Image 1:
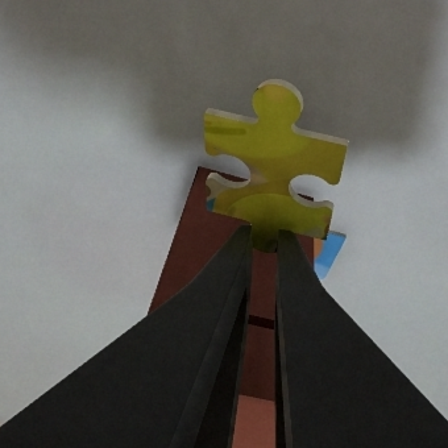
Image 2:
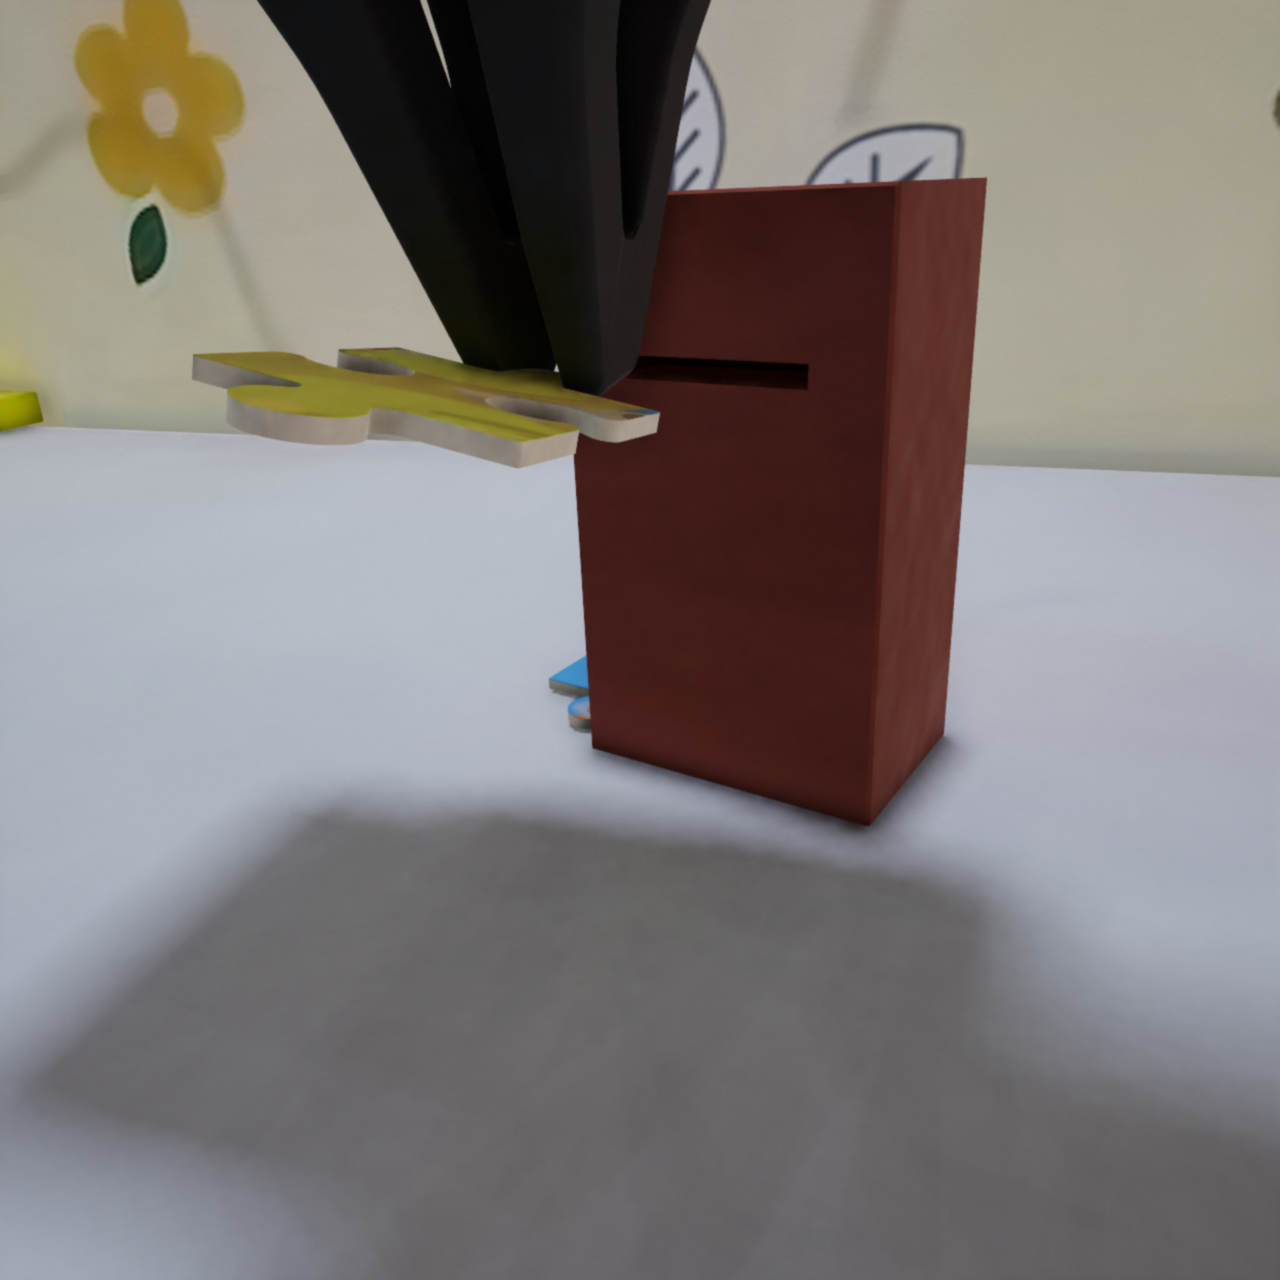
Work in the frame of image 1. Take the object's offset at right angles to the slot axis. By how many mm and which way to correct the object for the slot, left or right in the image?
1 mm right
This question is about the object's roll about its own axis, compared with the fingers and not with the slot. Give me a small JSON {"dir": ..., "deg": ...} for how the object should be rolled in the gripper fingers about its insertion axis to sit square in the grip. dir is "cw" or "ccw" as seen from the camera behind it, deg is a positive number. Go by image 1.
{"dir": "ccw", "deg": 13.1}
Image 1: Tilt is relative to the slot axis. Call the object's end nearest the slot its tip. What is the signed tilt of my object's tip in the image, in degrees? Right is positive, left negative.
10.6°
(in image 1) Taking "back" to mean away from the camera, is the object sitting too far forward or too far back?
too far forward
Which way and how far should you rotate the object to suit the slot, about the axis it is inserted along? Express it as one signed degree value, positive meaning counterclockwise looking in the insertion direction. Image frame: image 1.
+10.5°
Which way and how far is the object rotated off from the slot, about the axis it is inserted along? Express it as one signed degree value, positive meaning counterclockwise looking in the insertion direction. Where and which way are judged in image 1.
-10.5°
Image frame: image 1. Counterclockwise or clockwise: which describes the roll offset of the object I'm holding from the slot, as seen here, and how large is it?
Clockwise, 10.5°.
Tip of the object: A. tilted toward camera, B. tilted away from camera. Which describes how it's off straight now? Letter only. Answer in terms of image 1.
B
